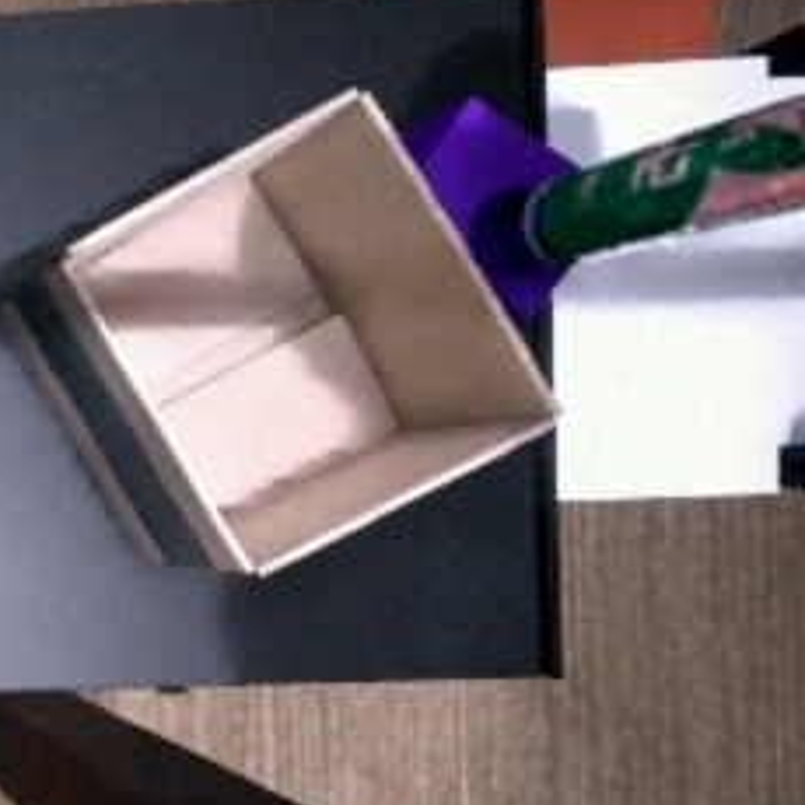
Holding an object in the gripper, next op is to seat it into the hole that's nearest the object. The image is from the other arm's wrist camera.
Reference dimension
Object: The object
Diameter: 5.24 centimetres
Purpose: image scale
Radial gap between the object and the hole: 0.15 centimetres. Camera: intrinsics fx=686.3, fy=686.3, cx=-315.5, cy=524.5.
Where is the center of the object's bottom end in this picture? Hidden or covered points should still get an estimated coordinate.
(561, 222)
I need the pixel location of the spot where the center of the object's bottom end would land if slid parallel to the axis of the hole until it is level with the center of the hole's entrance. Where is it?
(514, 238)
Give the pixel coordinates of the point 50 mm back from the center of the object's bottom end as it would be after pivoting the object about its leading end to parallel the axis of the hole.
(681, 180)
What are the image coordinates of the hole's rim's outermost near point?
(472, 248)
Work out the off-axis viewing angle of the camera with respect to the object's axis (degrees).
57°
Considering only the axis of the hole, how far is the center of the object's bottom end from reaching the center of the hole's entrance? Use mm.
24 mm
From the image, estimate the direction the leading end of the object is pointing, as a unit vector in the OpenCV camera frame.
[-0.09, -0.05, 0.99]
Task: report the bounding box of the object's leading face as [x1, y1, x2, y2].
[521, 176, 600, 267]
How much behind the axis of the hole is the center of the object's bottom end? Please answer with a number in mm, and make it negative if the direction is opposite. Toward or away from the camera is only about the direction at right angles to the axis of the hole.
-3
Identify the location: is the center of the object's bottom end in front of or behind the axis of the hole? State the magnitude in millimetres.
in front, 3 mm
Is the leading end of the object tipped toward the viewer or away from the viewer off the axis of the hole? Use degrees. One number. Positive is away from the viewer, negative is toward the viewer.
-7
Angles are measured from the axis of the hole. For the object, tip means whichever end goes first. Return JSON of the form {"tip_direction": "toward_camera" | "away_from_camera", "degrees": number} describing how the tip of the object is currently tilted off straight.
{"tip_direction": "toward_camera", "degrees": 7}
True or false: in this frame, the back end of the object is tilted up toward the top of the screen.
False
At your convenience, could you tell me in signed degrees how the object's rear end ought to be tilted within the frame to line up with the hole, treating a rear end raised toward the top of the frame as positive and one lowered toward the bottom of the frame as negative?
+5°
